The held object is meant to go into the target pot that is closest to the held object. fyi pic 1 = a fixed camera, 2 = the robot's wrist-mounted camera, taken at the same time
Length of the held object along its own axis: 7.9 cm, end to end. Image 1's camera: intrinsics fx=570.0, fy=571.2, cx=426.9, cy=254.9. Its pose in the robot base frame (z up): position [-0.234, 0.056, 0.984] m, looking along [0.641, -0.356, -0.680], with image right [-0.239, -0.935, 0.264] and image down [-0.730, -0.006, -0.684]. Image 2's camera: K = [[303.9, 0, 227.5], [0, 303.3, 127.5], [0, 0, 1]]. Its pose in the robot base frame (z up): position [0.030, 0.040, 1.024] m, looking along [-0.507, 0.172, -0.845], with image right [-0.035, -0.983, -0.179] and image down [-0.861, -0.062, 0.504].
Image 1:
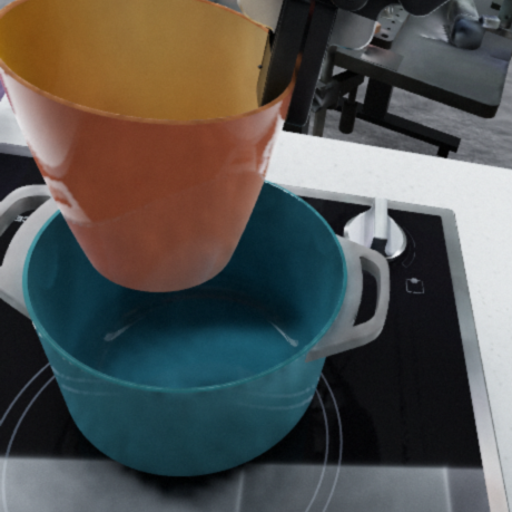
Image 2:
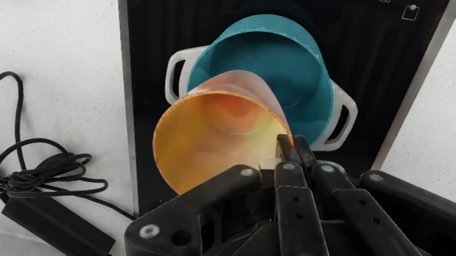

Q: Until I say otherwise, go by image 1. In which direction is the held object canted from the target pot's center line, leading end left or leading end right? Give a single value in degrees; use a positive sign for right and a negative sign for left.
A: -1
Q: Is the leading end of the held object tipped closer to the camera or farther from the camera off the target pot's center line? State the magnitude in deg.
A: Closer, 2°
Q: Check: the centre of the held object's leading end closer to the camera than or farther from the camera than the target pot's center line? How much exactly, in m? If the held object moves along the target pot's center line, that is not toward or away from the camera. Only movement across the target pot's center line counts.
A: Farther, 0.005 m
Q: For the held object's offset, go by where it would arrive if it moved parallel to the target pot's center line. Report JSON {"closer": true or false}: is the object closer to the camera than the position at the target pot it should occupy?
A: {"closer": false}
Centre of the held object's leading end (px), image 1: (163, 243)
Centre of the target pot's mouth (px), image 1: (200, 260)
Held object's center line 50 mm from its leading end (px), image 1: (159, 131)
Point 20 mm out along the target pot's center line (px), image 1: (199, 222)
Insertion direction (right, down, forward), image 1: [-0.26, 0.68, 0.68]
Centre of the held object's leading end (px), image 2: (239, 100)
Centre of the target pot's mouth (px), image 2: (256, 104)
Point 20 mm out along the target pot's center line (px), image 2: (254, 116)
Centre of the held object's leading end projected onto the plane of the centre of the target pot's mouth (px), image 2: (240, 98)
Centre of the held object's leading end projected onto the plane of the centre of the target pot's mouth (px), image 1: (163, 251)
